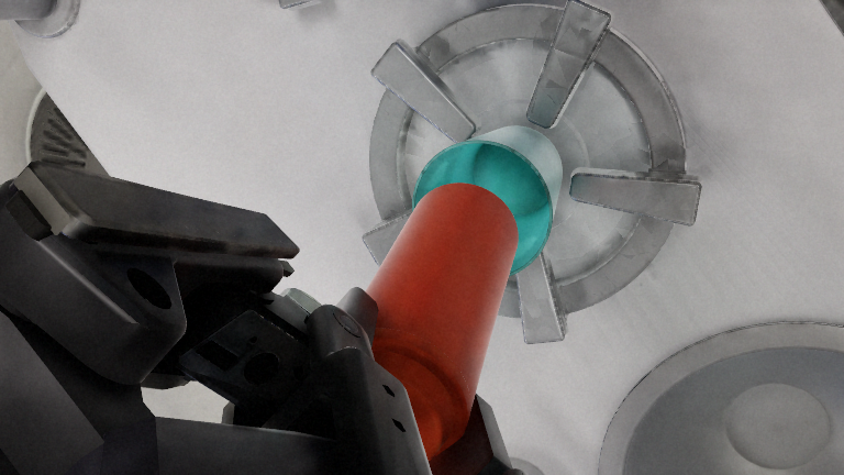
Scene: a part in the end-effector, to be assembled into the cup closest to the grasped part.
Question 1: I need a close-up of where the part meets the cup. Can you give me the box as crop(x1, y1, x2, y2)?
crop(220, 50, 600, 430)
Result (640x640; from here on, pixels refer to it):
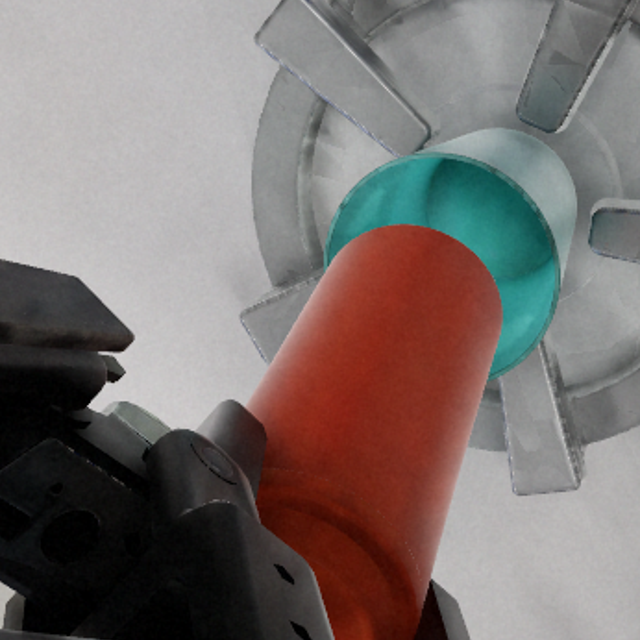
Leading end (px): (410, 309)
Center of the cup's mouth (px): (438, 273)
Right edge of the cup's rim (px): (555, 282)
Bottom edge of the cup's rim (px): (435, 383)
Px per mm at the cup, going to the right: 5.0
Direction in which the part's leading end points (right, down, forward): [0.24, -0.45, 0.86]
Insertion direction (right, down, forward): [0.29, -0.28, 0.91]
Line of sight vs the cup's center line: 19°
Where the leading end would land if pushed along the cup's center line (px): (428, 289)
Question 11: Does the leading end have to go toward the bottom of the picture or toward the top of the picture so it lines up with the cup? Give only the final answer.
Up
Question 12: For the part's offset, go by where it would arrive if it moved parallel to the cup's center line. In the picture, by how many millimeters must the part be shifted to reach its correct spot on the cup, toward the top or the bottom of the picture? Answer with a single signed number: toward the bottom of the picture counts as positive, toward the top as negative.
-3.3 mm
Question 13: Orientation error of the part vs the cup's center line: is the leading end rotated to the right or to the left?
Left
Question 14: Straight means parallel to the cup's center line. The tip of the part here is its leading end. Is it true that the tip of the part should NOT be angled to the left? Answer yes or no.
yes
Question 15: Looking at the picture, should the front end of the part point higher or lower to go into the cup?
lower
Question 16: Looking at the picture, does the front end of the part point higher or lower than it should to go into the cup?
higher
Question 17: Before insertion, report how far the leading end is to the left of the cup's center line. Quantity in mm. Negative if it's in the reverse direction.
1.9
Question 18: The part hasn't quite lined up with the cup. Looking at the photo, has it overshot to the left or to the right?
It has overshot to the left.
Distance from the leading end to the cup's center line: 3.8 mm
